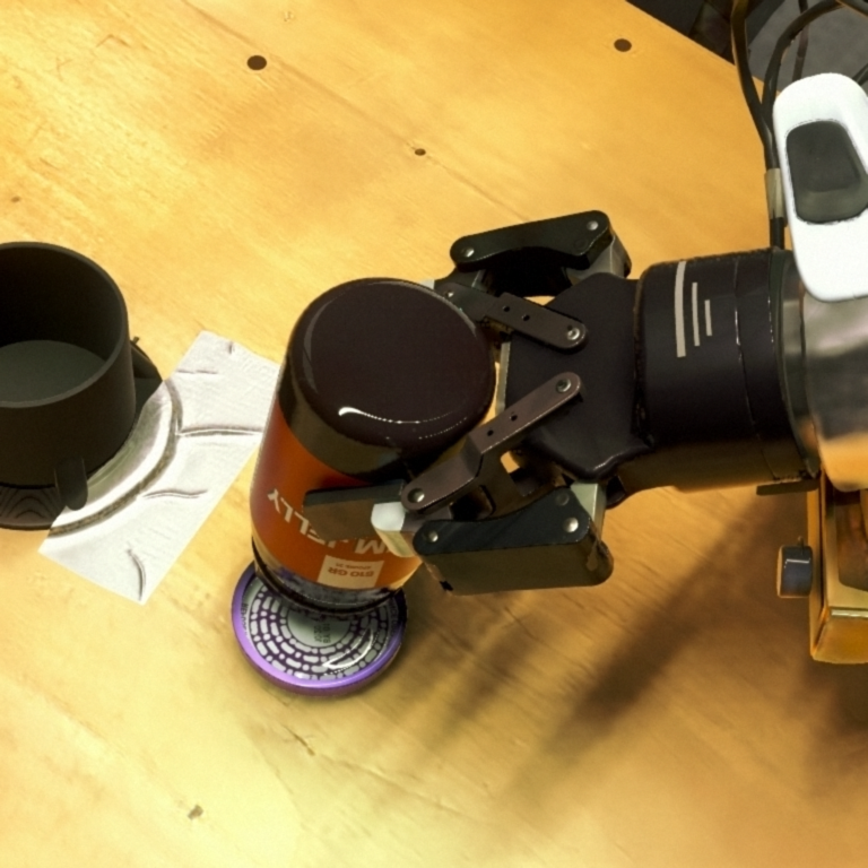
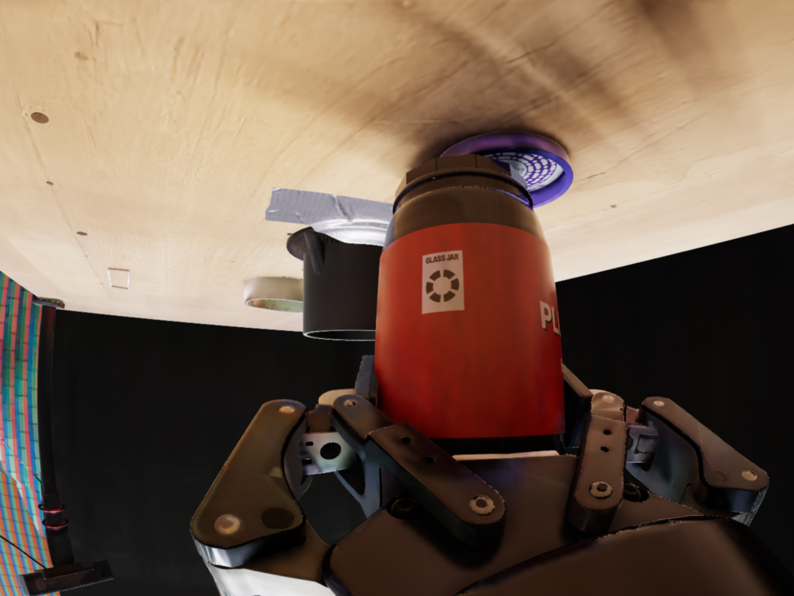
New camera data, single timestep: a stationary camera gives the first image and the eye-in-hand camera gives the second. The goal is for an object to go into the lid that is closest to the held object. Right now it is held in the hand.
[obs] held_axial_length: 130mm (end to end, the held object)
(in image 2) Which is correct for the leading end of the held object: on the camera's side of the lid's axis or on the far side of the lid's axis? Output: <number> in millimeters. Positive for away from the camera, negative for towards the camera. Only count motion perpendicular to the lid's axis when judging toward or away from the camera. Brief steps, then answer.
Image 2: leading end at (461, 194), lid at (503, 185)
Image 1: leading end at (328, 555), lid at (319, 609)
Let g be the gap along the axis, d the offset away from image 2's camera, and s the offset to the right in image 2
s ≈ -19.7 mm
In image 2 it looks 2.1 mm out along the axis: 0.9 g + 0.44 d + 0.03 s = 2.1
In image 1 it looks 2.2 mm across the axis (right is positive): -0.98 d + 0.19 s = 2.2
Solving: g = 6.0 mm, d = -6.1 mm
=> -6.1
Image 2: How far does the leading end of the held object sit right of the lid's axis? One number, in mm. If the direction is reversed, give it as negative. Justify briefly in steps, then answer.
Leading end at (461, 194), lid at (503, 185)
Gap along the axis ≈ 6.0 mm
Pushed straight in, it lands at (460, 182)
Its miss has a component of 42.3 px left
Scale that way ≈ 2.14 px/mm
Offset = 42.3 / 2.14 = 19.8 mm
=> -19.8
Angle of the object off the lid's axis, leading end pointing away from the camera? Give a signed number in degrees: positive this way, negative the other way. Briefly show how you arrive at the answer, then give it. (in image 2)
If it were straight, the object would be seen about 65° from end-on
It's seen about 56° from end-on
Its rear end leans 65 - 56 = 9° towards the camera, so its leading end points away from the camera
=> 9
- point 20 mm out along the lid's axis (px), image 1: (321, 583)
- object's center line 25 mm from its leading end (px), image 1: (340, 520)
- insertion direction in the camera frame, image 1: [-0.08, 0.56, 0.83]
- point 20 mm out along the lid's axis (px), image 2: (507, 224)
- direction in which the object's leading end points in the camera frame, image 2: [0.03, -0.95, 0.33]
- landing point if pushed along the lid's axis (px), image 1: (328, 563)
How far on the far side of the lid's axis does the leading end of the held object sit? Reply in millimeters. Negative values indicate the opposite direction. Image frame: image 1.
20.6
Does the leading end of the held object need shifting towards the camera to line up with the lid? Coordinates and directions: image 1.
yes
